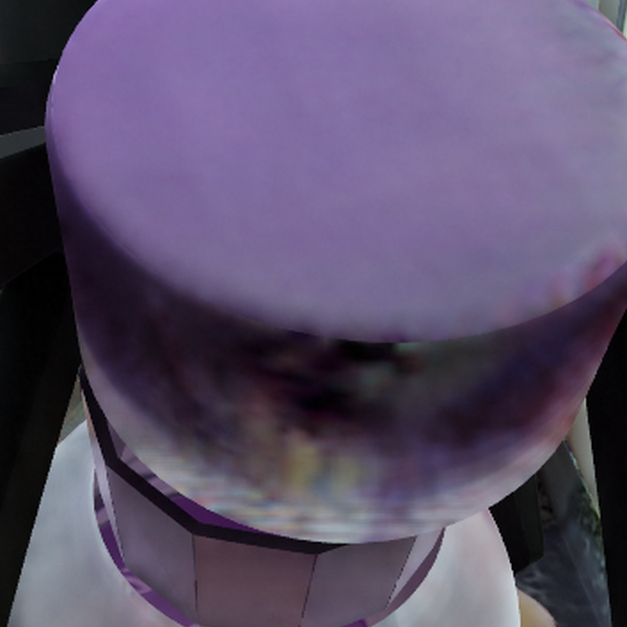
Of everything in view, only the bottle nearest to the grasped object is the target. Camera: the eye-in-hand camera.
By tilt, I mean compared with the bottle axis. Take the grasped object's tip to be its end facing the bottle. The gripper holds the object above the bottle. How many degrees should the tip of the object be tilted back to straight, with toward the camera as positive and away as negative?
+7°
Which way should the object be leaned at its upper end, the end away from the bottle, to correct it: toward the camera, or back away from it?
Back away from it
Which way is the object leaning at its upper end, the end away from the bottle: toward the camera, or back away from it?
Toward the camera
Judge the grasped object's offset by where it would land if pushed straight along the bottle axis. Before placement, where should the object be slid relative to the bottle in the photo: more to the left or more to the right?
It should be slid more to the left.
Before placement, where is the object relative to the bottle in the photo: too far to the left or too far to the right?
It's too far to the right.
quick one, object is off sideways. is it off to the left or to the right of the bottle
to the right
